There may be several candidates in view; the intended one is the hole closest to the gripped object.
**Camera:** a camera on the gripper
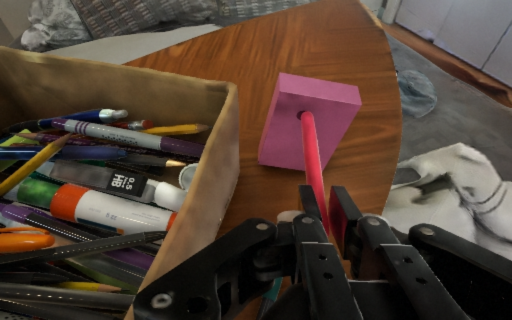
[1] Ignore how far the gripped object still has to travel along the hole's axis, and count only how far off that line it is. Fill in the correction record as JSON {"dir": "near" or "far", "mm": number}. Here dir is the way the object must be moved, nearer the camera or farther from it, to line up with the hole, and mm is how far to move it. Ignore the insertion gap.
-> {"dir": "far", "mm": 9.6}

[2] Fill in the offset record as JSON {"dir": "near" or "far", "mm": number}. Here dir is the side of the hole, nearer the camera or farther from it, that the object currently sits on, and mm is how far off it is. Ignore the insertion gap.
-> {"dir": "near", "mm": 9.6}

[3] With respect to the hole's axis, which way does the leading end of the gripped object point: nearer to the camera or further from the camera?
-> further

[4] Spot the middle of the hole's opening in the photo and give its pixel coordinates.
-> (303, 115)

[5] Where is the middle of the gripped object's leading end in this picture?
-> (306, 114)

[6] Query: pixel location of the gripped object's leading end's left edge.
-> (301, 115)

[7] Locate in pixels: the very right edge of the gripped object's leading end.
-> (312, 114)

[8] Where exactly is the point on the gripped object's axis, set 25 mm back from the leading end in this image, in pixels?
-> (309, 138)

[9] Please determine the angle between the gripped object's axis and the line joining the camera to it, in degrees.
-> 39

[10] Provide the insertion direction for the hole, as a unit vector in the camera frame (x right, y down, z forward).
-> [0.05, -0.78, 0.62]

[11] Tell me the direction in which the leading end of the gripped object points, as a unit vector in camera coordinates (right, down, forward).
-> [0.04, -0.73, 0.68]

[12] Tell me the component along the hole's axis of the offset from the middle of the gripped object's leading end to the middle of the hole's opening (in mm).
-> 9.5

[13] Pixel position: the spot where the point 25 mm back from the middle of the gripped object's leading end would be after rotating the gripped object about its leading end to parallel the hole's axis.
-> (308, 140)

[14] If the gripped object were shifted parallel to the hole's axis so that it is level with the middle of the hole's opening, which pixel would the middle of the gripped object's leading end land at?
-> (306, 105)
